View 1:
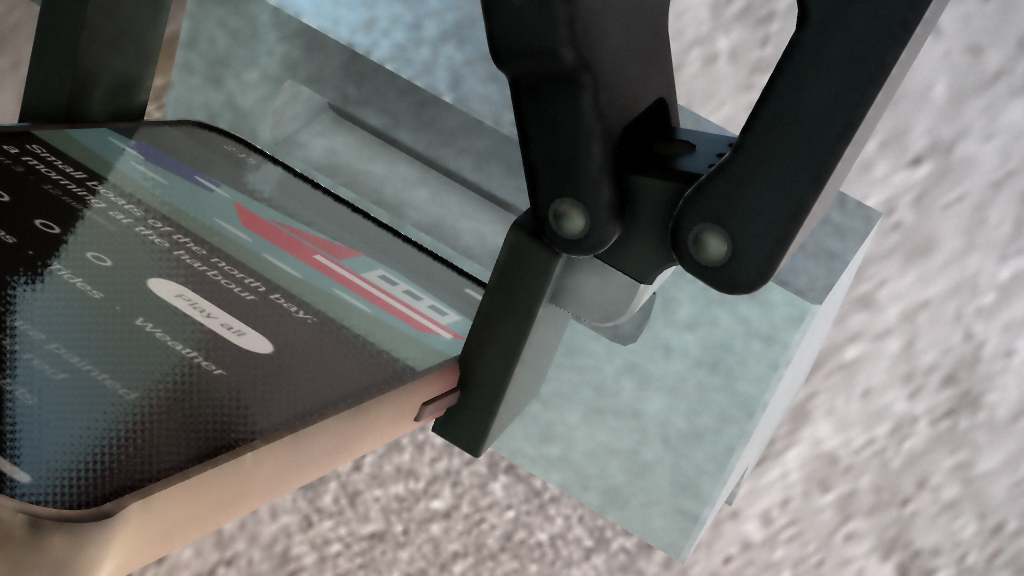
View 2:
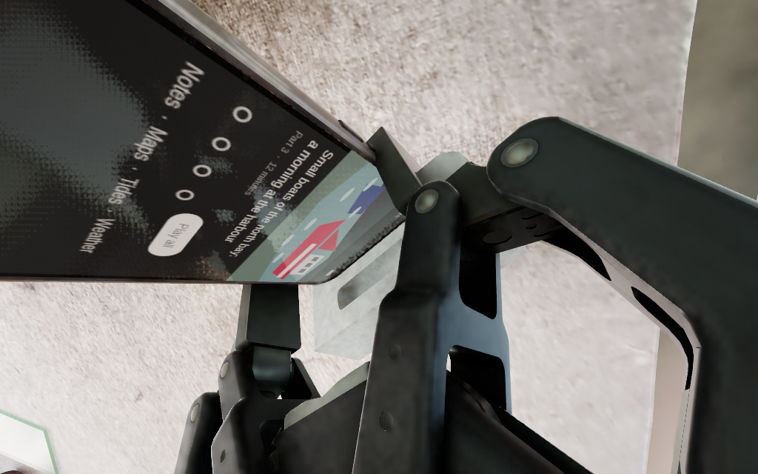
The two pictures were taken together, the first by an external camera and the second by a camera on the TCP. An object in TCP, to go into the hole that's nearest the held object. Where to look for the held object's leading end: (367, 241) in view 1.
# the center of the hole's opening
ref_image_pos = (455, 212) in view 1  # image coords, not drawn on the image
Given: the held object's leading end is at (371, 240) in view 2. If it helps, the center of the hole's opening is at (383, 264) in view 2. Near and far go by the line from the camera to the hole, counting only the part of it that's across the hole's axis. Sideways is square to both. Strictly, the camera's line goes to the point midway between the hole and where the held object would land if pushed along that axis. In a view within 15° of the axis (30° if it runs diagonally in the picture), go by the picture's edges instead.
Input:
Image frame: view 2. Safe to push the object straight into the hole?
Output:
Not yet. Tilt the object's tail end 10 degrees toward the top of the picture and 20 degrees further from the camera, pivoting on its leading end. Shift the object 7.8 mm toward the bottom of the picture and 1.8 mm further from the camera. Then push it straight in.
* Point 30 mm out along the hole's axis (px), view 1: (368, 287)
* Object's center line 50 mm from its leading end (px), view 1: (227, 271)
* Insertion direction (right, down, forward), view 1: [0.44, -0.44, 0.78]
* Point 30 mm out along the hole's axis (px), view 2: (342, 241)
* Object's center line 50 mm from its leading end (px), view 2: (292, 218)
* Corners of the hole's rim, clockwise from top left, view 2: (336, 291), (434, 210), (445, 229), (338, 312)
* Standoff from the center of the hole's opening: 16.8 mm
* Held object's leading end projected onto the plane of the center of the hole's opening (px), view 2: (392, 253)
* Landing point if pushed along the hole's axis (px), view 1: (415, 201)
